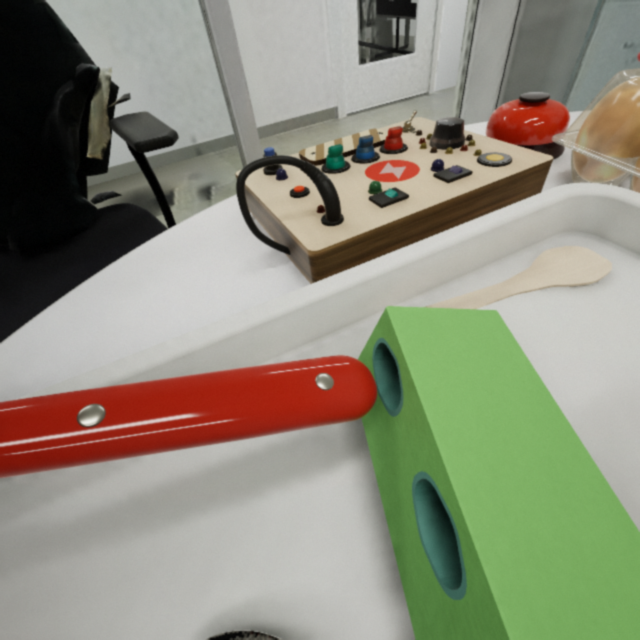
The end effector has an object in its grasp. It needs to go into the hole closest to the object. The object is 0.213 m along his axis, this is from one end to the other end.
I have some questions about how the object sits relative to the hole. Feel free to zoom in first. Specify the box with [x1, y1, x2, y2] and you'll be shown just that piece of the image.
[140, 220, 460, 540]
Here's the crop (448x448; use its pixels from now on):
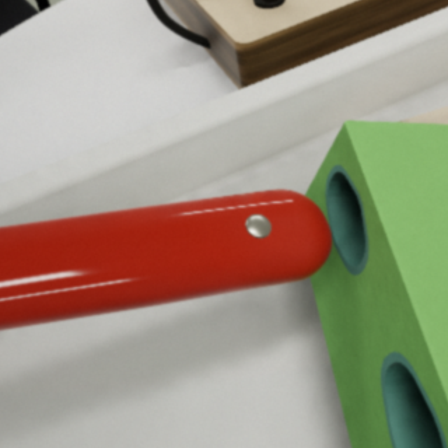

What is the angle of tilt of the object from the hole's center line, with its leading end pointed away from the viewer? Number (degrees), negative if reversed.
6

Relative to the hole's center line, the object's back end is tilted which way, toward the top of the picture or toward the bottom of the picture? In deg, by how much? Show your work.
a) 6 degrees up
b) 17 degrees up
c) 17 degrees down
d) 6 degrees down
Leading end at (326, 227)
50 mm back along its center line: (62, 266)
If it were straight, that would be at (64, 234)
The difference has a component of 30.9 px toward the bottom of the picture
At about 6.05 px/mm, that's 30.9 / 6.05 = 5.1 mm
Its back end leans asin(5.1 / 50) = 6° that way, so its leading end points toward the top of the picture
Final answer: d

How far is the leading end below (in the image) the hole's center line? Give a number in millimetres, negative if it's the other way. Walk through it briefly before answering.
Leading end at (326, 227), hole at (344, 217)
Gap along the axis ≈ 2.5 mm
Pushed straight in, it lands at (337, 227)
Its miss has a component of 9.5 px toward the bottom of the picture
Scale that way ≈ 5.03 px/mm
Offset = 9.5 / 5.03 = 1.9 mm
Final answer: 1.9

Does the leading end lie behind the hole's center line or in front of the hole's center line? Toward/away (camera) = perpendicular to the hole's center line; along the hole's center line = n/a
Behind

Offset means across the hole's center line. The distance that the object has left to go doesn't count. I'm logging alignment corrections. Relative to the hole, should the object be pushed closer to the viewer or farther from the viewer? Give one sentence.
It should be pushed closer to the viewer.

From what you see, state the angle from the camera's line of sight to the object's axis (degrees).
60 degrees

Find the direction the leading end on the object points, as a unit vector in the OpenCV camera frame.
[0.93, -0.06, 0.37]
